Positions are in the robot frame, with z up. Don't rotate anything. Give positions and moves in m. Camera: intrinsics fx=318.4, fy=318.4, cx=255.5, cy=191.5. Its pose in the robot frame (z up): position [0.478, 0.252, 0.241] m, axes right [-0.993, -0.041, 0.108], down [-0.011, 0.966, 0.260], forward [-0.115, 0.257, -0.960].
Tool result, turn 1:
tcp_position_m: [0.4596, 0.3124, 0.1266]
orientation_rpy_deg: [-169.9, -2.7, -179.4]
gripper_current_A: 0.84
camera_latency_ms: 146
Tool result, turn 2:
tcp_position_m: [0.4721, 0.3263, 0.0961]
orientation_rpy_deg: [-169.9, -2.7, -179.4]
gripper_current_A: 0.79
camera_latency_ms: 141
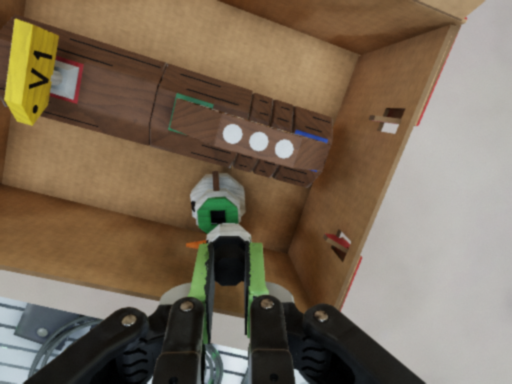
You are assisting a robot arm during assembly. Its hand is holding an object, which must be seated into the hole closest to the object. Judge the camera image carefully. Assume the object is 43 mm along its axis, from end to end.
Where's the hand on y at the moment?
0.3263 m
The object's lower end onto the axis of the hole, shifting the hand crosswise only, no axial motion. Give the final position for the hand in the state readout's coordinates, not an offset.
[0.4785, 0.3232, 0.0961]
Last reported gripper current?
0.79 A
